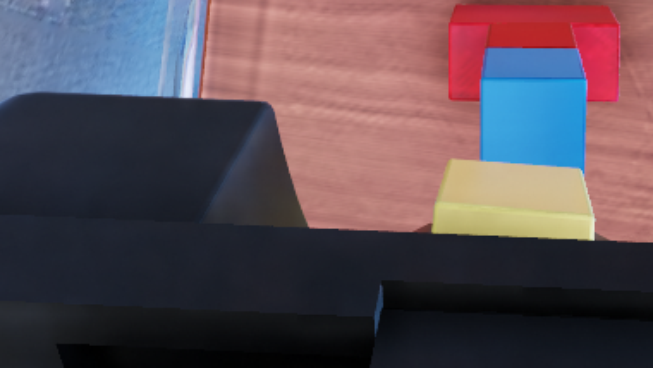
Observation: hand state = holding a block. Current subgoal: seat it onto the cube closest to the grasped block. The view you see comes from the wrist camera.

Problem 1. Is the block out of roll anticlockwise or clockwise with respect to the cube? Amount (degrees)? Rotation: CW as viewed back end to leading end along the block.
clockwise, 3°

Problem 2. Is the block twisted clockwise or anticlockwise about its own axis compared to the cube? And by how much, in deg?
clockwise, 3°

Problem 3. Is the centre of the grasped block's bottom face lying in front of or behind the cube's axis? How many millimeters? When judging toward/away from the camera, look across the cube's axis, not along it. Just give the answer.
behind, 7.7 mm

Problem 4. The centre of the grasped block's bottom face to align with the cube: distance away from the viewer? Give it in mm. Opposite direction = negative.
-7.7

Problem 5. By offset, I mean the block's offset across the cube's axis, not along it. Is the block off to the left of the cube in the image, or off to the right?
It's off to the left.

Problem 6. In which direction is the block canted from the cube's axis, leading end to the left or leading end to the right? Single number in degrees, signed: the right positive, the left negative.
0

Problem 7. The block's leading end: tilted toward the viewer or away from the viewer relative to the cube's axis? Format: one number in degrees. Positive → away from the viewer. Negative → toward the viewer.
9

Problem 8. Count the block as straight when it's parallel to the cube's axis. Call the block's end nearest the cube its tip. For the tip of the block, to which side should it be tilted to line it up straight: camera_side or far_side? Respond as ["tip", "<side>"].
["tip", "camera_side"]
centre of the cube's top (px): [532, 129]
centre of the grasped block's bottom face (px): [509, 227]
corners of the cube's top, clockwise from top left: [479, 77], [588, 78], [585, 181], [478, 179]
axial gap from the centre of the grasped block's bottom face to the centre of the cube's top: 35.9 mm
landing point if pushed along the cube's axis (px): [510, 157]
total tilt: 9°
